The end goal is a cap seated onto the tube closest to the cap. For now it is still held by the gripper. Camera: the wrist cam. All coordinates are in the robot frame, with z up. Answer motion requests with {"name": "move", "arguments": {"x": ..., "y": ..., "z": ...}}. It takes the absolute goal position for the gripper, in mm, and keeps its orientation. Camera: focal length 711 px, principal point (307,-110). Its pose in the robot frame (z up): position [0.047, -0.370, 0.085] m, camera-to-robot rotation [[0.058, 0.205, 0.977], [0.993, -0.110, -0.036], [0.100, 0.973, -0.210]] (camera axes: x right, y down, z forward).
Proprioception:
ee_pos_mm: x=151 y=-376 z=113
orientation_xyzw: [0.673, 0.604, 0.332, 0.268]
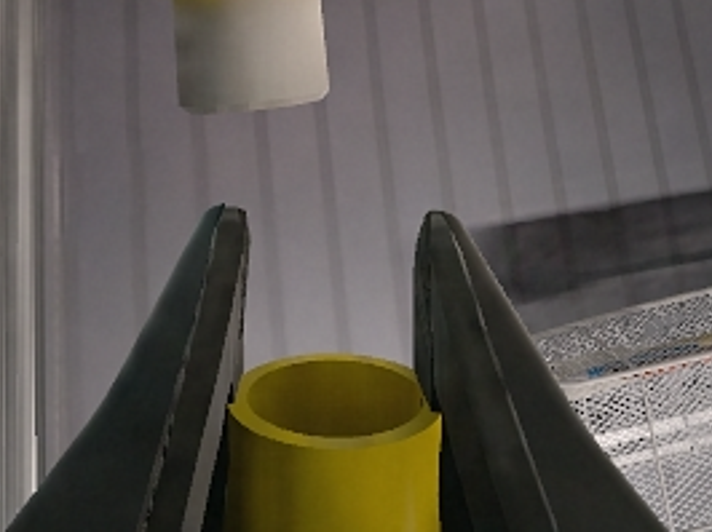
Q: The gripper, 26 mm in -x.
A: {"name": "move", "arguments": {"x": 125, "y": -376, "z": 113}}
